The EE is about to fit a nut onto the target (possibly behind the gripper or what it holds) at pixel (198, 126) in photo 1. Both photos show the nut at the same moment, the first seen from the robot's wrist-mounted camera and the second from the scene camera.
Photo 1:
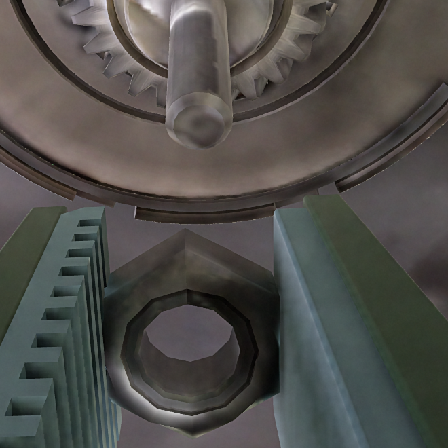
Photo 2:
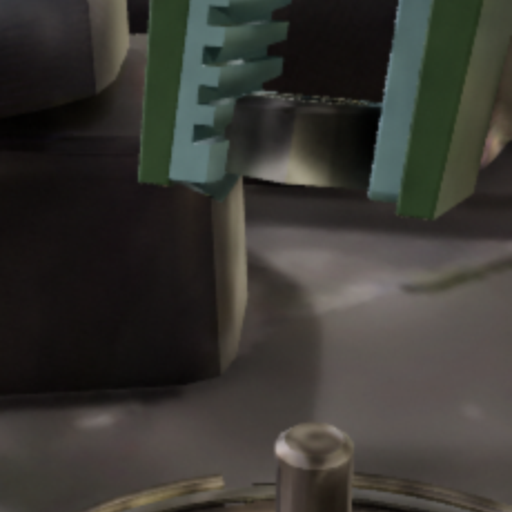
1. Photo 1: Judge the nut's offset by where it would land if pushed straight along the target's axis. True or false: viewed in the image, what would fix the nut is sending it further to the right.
True
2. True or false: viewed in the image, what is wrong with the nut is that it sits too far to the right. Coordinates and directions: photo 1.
False
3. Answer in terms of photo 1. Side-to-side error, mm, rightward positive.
-1.1 mm
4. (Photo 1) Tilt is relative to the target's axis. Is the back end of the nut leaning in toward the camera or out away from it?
toward
